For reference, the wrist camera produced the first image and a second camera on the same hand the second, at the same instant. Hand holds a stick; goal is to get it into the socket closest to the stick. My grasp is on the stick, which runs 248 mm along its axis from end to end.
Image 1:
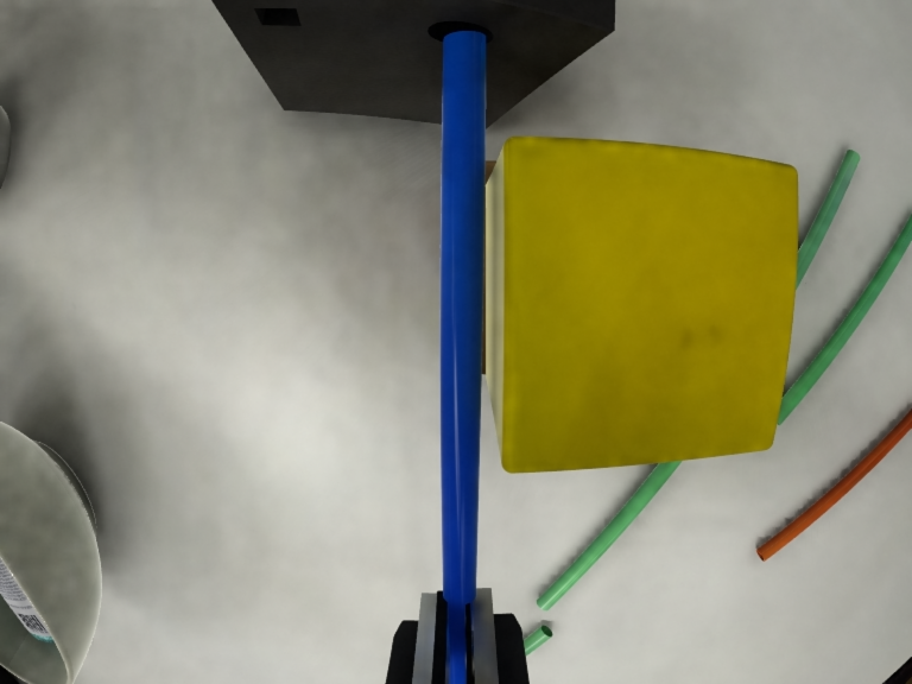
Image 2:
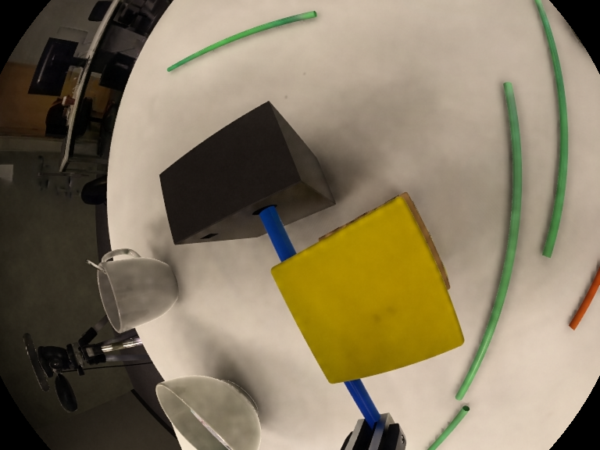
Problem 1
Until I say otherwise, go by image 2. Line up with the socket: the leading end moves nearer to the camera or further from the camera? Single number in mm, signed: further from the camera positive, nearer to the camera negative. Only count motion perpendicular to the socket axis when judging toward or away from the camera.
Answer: 0
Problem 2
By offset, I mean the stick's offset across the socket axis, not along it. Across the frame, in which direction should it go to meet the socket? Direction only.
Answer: left
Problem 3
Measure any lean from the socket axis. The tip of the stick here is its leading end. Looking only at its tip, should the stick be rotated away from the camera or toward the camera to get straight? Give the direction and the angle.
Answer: Toward the camera, 2°
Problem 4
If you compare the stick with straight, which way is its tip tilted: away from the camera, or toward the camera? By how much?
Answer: Away from the camera, 2 degrees
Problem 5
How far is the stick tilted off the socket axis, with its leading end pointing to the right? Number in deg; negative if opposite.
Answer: -6
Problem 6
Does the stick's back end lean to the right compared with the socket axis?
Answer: yes
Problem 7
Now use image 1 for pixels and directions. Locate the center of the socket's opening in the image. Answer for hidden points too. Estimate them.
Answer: (460, 34)
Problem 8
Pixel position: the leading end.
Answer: (464, 37)
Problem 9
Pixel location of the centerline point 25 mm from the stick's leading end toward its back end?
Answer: (465, 159)
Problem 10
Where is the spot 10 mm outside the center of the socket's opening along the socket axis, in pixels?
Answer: (454, 79)
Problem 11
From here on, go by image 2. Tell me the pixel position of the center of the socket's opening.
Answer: (264, 209)
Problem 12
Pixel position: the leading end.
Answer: (266, 210)
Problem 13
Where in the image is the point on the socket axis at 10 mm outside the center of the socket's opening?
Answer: (271, 230)
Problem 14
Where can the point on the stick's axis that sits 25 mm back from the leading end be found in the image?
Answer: (290, 259)
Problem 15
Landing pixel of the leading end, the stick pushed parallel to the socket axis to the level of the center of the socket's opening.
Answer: (266, 209)
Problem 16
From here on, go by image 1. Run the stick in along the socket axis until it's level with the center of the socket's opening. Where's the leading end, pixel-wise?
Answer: (465, 34)
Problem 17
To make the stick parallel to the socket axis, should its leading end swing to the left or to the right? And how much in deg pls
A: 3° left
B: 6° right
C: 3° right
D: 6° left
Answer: B
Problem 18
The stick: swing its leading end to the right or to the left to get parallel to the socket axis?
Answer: right
